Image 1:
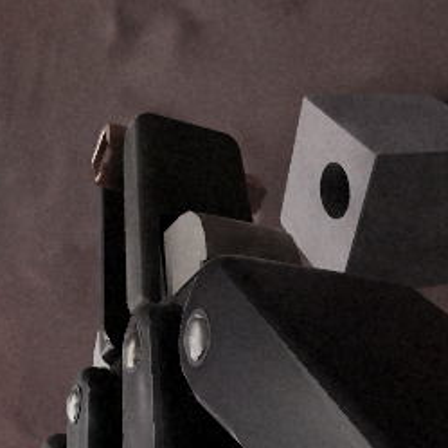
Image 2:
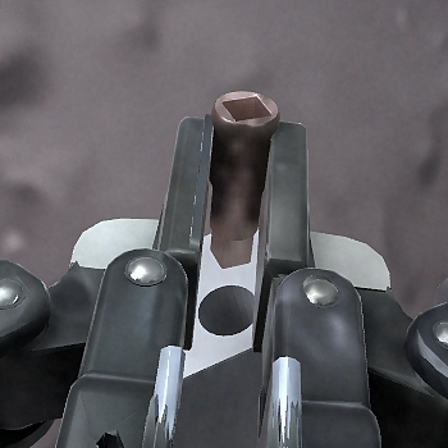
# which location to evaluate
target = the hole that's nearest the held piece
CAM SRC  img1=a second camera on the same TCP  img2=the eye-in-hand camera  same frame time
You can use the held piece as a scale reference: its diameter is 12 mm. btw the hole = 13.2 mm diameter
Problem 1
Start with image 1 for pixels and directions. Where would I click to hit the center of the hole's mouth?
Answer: (334, 190)
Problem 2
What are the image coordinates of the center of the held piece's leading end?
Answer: (257, 196)
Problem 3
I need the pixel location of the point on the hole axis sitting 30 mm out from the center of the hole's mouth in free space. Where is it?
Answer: (210, 199)
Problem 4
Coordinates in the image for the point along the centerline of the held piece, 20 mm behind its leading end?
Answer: (169, 172)
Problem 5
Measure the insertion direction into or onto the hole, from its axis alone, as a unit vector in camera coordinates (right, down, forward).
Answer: [0.94, -0.06, 0.34]
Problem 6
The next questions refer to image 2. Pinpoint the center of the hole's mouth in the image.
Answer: (228, 310)
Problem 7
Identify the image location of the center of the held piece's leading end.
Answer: (230, 257)
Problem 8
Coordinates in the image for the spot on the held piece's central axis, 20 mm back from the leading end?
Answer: (239, 173)
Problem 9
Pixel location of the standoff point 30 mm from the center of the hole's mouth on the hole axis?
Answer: (199, 218)
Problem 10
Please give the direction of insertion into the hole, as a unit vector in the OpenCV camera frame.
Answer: [0.20, 0.69, 0.70]
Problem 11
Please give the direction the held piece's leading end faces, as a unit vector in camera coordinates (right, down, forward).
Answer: [-0.06, 0.81, 0.58]
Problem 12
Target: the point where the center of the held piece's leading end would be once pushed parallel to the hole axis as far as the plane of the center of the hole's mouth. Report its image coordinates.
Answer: (248, 320)
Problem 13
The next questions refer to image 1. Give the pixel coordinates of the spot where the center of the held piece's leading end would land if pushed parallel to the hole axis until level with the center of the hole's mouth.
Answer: (346, 189)
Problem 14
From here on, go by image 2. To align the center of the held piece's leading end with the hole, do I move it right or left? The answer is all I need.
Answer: left
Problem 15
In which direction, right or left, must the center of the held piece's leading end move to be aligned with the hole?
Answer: left
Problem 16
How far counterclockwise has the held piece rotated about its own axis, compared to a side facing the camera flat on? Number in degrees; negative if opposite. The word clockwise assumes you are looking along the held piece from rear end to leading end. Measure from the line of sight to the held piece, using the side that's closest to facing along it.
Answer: 27
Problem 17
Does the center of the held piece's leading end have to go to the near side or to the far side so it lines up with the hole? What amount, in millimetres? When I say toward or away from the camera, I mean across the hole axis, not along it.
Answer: far side, 4.1 mm
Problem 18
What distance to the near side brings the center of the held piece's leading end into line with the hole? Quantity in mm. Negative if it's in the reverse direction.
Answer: -4.1
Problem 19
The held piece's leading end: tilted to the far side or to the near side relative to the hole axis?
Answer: near side
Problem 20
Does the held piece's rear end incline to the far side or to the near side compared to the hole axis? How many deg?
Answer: far side, 7°
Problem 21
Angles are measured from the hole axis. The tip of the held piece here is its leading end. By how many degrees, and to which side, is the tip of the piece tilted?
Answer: 17° to the left
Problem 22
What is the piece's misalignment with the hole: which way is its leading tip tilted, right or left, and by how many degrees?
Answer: Left, 17 degrees
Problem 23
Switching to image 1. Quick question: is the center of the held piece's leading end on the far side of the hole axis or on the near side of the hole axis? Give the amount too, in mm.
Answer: near side, 5.4 mm
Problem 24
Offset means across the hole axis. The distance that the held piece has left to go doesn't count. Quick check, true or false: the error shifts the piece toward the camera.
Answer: True
